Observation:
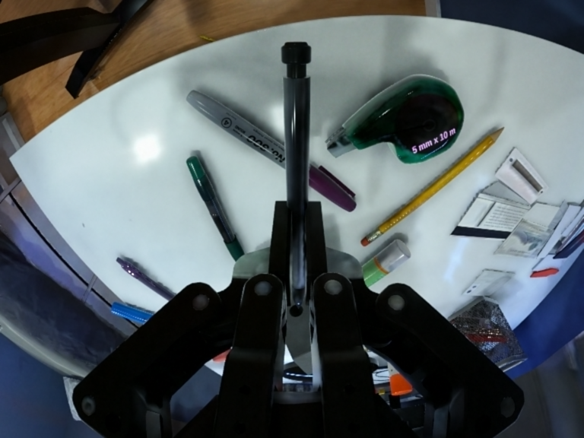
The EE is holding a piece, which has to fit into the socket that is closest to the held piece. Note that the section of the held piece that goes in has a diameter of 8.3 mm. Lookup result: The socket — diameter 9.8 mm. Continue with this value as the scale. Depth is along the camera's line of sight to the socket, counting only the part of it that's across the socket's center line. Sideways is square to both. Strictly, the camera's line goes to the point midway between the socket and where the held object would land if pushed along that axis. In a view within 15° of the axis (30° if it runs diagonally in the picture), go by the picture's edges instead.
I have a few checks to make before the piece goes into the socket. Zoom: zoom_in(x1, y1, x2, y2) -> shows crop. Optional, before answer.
zoom_in(240, 270, 340, 370)
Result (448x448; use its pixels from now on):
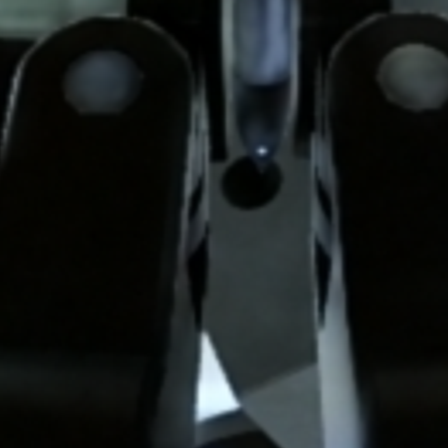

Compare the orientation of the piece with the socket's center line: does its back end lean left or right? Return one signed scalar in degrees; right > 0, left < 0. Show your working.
Leading end at (262, 167)
30 mm back along its center line: (261, 50)
If it were straight, that would be at (200, 55)
The difference has a component of 55.3 px right
At about 8.18 px/mm, that's 55.3 / 8.18 = 6.8 mm
Its back end leans asin(6.8 / 30) = 13° that way, so its leading end points left
Final answer: 13

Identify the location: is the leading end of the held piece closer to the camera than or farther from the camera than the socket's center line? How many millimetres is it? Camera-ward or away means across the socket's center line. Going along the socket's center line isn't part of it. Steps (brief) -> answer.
Leading end at (262, 167), socket at (251, 181)
Gap along the axis ≈ 10.5 mm
Pushed straight in, it lands at (279, 198)
Its miss has a component of 28.8 px closer to the camera
Scale that way ≈ 5.6 px/mm
Offset = 28.8 / 5.6 = 5.1 mm
Final answer: 5.1 mm closer

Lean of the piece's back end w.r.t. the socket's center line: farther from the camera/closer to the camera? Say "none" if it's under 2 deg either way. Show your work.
Leading end at (262, 167)
30 mm back along its center line: (261, 50)
If it were straight, that would be at (200, 55)
The difference has a component of 20.1 px closer to the camera
At about 6.45 px/mm, that's 20.1 / 6.45 = 3.1 mm
Its back end leans asin(3.1 / 30) = 6° that way, so its leading end points farther from the camera
Final answer: Closer

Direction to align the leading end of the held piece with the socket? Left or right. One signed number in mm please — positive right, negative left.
-2.5
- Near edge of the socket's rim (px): (264, 205)
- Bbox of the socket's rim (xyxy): [220, 154, 282, 209]
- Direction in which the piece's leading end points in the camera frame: [0.02, 0.75, 0.67]
